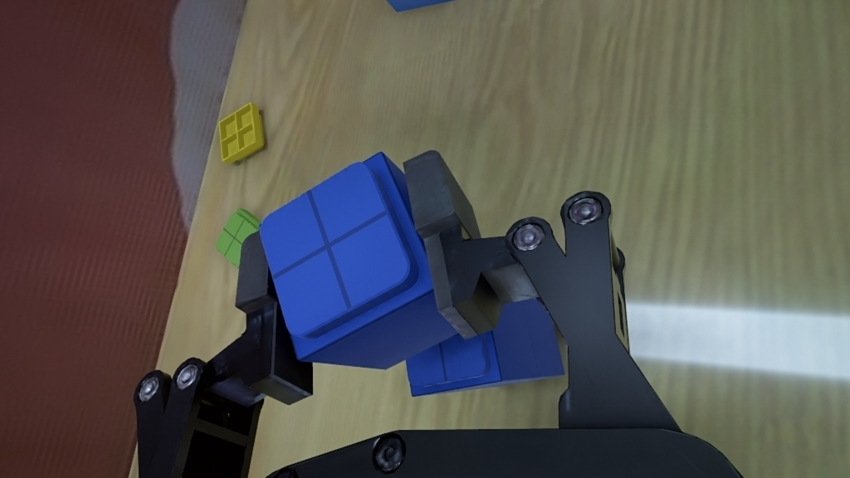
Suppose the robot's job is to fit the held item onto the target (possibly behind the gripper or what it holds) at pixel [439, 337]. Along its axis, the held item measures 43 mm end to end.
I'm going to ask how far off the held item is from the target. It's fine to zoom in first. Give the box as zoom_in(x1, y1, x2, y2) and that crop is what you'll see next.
zoom_in(220, 78, 620, 478)
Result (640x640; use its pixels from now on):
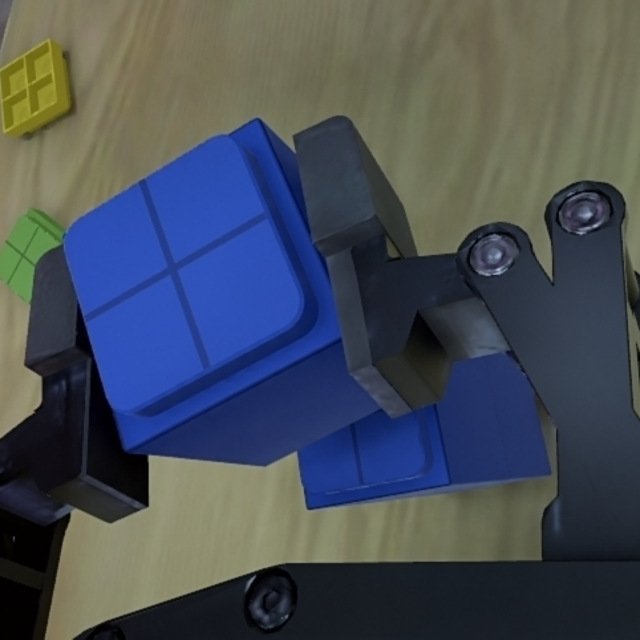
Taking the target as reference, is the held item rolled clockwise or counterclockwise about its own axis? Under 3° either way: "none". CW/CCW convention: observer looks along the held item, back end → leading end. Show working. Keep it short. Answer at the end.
Across its leading end, its midline runs from (230, 380) to (395, 292)
Matched to the target, that would run from (225, 357) to (402, 315)
So it's rolled about 15° counterclockwise
Final answer: Counterclockwise
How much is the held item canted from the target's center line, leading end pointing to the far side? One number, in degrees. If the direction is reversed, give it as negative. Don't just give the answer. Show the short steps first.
Leading end at (310, 337)
30 mm back along its center line: (225, 294)
If it were straight, that would be at (197, 310)
The difference has a component of 23.0 px to the near side
At about 6.05 px/mm, that's 23.0 / 6.05 = 3.8 mm
Its back end leans asin(3.8 / 30) = 7° that way, so its leading end points to the far side
Final answer: 7
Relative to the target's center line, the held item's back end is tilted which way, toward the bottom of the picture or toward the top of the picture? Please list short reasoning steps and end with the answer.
Leading end at (310, 337)
30 mm back along its center line: (225, 294)
If it were straight, that would be at (197, 310)
The difference has a component of 18.3 px toward the top of the picture
At about 7.6 px/mm, that's 18.3 / 7.6 = 2.4 mm
Its back end leans asin(2.4 / 30) = 5° that way, so its leading end points toward the bottom of the picture
Final answer: Up
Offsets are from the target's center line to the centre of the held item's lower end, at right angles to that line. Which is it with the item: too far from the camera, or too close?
Too close to the camera, 4.4 mm.
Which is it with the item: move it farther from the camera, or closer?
Move it farther from the camera, 4.4 mm.
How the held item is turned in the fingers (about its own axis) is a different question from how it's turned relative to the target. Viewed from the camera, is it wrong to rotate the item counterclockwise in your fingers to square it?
Yes
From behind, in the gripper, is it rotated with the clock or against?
against
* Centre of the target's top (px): (350, 415)
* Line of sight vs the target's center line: 27°
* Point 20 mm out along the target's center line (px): (297, 411)
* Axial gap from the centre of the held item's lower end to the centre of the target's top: 26.9 mm
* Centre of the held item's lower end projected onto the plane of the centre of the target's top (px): (380, 353)
